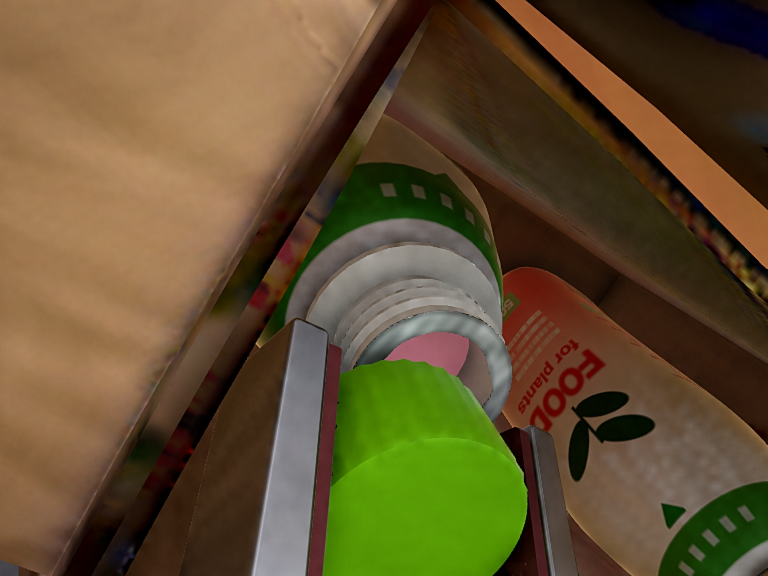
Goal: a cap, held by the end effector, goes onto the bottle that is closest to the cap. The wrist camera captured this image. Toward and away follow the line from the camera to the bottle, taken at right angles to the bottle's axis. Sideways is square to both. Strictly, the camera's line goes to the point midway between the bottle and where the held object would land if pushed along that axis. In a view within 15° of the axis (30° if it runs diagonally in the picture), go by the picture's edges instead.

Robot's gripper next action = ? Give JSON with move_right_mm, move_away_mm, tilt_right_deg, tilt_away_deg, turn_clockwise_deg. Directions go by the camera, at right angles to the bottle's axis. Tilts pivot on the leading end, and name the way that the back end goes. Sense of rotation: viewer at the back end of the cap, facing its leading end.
{"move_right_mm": 10.5, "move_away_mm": -4.1, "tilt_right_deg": -2, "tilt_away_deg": -3, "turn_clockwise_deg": 0}

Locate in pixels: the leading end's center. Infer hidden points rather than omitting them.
(381, 454)

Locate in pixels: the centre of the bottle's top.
(431, 389)

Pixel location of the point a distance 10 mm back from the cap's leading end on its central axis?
(402, 502)

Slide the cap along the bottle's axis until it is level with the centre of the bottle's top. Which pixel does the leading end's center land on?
(375, 439)

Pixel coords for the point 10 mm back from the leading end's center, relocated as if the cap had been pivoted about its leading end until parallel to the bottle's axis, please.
(398, 501)

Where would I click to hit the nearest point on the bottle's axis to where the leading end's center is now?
(438, 401)
